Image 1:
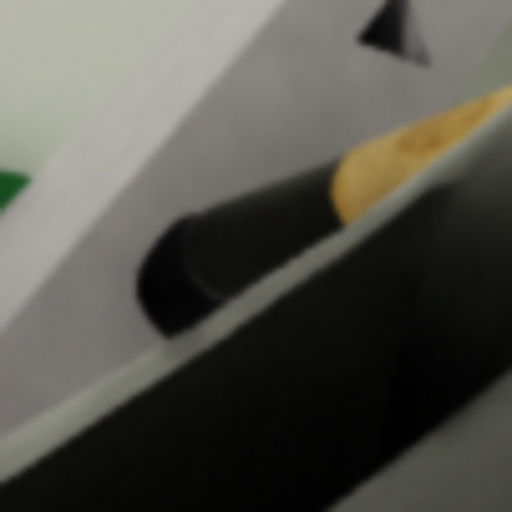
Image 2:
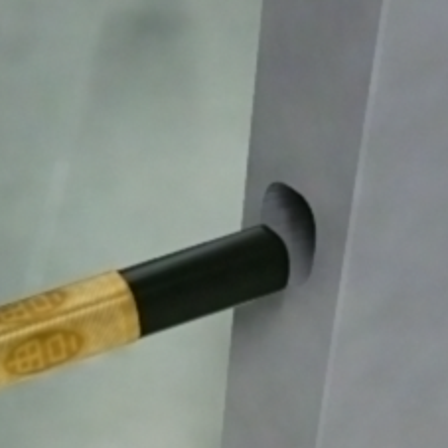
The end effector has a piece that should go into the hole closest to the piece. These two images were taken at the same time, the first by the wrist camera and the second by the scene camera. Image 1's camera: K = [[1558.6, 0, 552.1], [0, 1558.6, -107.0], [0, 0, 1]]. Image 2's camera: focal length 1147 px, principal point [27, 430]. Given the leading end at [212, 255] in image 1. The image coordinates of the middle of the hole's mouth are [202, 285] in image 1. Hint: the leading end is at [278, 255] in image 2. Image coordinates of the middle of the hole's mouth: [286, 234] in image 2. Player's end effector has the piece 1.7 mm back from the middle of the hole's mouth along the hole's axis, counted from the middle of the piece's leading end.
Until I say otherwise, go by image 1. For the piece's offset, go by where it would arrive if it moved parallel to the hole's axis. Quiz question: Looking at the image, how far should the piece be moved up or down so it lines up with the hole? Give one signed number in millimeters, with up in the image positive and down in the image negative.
-1.9 mm
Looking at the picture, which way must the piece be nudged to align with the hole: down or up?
Down
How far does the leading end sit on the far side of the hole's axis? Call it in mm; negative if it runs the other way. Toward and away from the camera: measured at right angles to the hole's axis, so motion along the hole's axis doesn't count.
0.6
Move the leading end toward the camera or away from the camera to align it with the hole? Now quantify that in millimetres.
Toward, 0.6 mm
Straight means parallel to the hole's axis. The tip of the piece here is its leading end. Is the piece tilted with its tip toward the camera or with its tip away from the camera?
It's tilted 10.2° with its tip toward the camera.
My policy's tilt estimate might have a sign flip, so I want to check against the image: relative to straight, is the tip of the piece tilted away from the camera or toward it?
The tip is tilted toward the camera.
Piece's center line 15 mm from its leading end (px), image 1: [347, 206]
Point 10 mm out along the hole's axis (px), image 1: [272, 263]
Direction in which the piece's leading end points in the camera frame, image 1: [-0.77, 0.36, 0.53]
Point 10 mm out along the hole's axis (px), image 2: [202, 251]
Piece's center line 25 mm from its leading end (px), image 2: [54, 328]
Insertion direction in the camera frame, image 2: [0.93, -0.23, 0.30]
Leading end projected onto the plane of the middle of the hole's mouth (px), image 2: [292, 252]
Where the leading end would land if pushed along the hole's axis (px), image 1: [201, 259]
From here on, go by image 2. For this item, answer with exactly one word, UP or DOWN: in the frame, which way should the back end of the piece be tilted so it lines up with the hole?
UP
